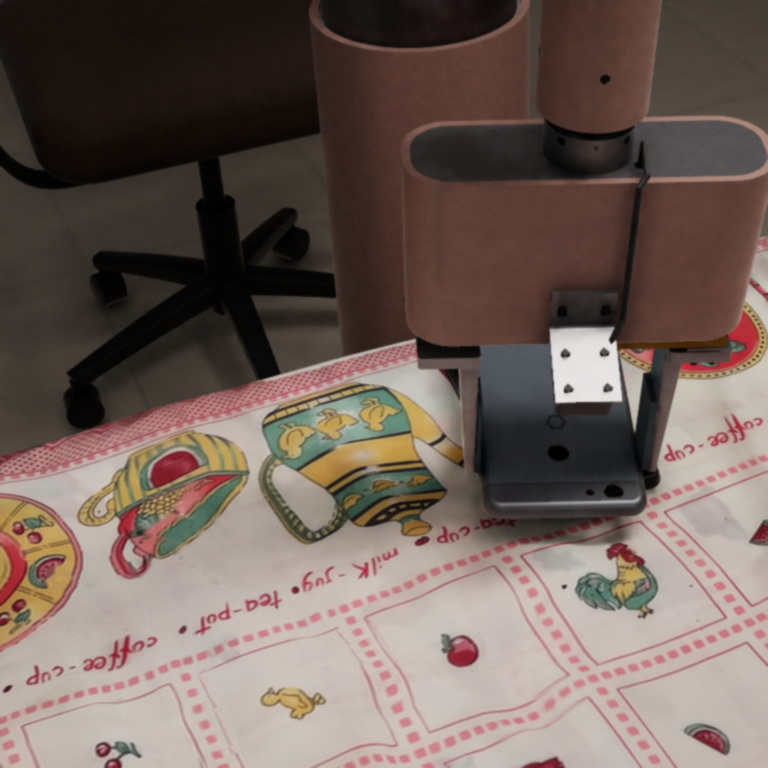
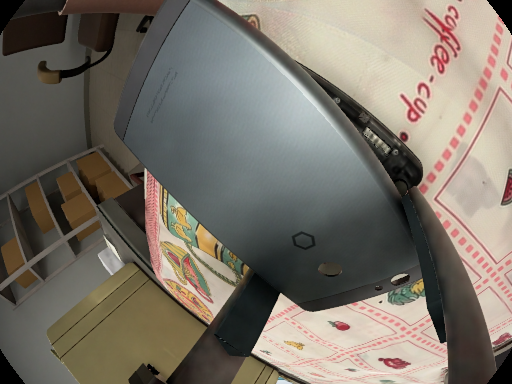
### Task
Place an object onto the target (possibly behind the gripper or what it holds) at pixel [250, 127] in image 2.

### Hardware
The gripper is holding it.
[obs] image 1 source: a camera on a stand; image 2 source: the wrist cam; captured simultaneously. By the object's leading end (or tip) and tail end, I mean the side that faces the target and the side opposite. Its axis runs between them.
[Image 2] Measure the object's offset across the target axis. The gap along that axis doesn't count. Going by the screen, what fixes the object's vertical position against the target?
Bring it higher
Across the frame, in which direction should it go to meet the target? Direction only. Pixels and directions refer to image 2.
left
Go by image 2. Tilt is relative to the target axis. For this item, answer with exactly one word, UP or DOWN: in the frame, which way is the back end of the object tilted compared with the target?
DOWN
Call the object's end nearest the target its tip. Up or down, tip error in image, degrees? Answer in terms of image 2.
Up 3.8°
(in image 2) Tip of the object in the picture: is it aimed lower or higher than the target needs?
higher
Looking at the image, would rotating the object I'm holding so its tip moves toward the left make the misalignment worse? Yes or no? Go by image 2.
Yes
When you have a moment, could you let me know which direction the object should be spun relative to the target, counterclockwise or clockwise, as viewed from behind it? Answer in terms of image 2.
Counterclockwise
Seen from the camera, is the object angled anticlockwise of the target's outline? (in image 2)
No
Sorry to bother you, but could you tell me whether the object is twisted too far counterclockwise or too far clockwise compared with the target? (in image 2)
Clockwise
